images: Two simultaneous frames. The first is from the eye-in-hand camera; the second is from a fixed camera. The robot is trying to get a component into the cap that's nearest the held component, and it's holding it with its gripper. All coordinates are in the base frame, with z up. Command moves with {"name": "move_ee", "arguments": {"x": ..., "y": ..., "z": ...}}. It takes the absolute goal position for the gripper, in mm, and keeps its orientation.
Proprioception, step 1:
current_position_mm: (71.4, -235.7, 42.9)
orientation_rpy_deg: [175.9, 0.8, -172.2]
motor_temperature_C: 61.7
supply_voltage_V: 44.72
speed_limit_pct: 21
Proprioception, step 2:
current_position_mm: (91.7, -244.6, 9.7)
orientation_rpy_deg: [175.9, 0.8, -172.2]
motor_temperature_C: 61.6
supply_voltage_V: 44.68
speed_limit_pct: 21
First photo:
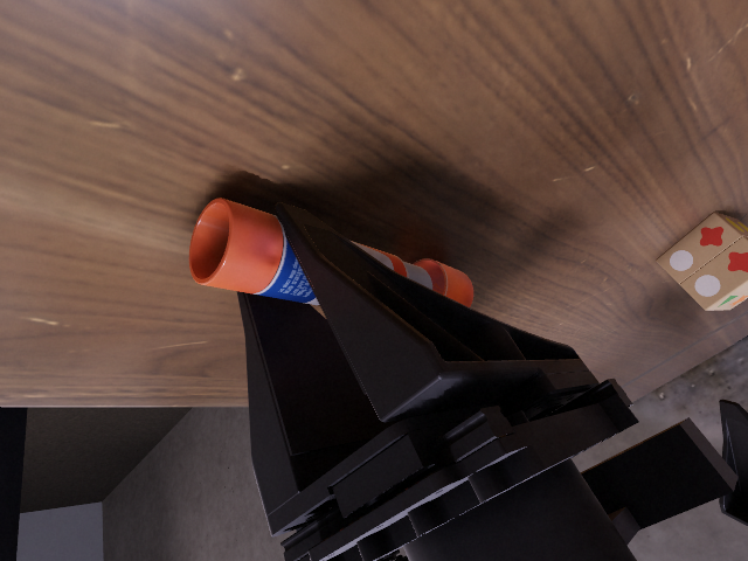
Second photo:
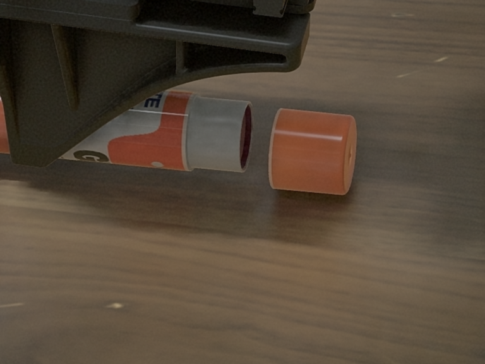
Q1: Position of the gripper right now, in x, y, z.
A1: (91.7, -244.6, 9.7)
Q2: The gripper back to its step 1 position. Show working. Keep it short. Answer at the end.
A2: Now at (91.7, -244.6, 9.7)
Move by (-20.3, 8.9, 33.2)
x: 91.7 - 20.3 = 71.4
y: -244.6 + 8.9 = -235.7
z: 9.7 + 33.2 = 42.9
Final answer: {"name": "move_ee", "arguments": {"x": 71.4, "y": -235.7, "z": 42.9}}
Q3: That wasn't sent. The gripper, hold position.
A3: {"name": "move_ee", "arguments": {"x": 91.7, "y": -244.6, "z": 9.7}}
